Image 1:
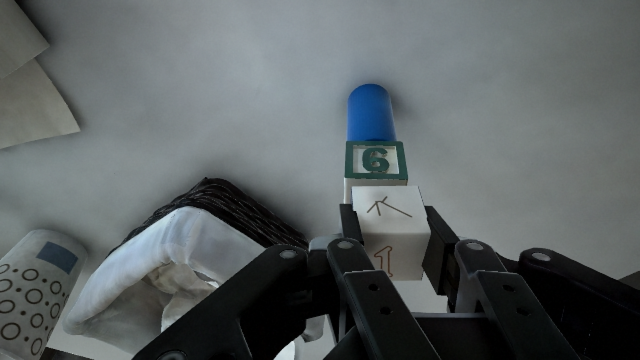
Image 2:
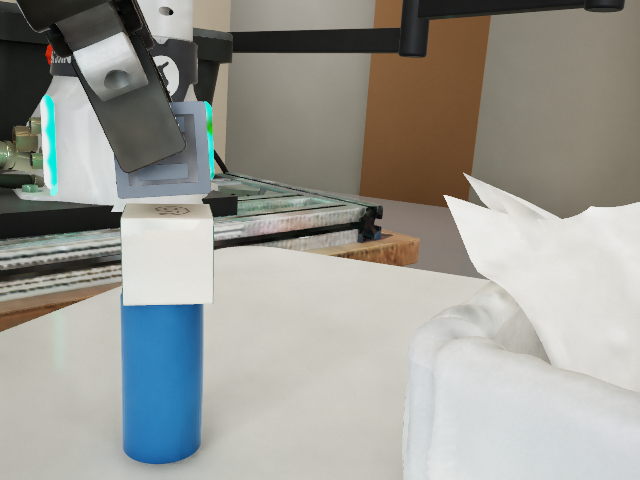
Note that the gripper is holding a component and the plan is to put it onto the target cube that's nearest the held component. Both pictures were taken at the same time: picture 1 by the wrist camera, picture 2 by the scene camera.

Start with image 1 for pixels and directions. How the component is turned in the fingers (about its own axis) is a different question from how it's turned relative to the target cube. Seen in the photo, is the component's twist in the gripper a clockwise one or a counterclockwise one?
It's a counterclockwise twist.
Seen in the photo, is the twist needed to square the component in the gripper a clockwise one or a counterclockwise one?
It's a clockwise twist.
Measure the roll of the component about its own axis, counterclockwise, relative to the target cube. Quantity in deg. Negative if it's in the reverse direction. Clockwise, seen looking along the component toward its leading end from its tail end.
-0.6
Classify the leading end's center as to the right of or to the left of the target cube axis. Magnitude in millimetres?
3.3 mm right
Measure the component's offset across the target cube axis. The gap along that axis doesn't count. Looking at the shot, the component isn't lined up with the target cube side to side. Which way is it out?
Right
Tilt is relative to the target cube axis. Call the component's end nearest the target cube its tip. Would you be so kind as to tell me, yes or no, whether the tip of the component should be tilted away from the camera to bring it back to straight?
No
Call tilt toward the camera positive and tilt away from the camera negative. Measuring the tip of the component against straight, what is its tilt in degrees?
-4.5°
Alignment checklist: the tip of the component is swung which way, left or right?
left
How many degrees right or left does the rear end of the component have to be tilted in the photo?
4.8° left.
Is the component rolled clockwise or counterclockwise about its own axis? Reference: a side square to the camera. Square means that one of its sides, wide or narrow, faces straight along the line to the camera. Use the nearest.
clockwise
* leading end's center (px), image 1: [381, 209]
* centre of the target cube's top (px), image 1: [374, 201]
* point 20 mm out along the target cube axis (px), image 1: [375, 233]
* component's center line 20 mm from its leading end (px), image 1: [387, 240]
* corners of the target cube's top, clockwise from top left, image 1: [344, 178], [408, 179], [401, 223], [343, 221]
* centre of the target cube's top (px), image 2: [168, 210]
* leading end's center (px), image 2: [166, 192]
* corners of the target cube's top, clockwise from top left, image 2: [125, 201], [209, 203], [214, 219], [119, 217]
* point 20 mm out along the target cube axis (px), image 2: [168, 152]
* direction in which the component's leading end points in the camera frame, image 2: [0.04, 0.99, 0.17]
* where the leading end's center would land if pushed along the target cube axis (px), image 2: [166, 208]
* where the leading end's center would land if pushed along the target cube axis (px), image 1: [380, 201]
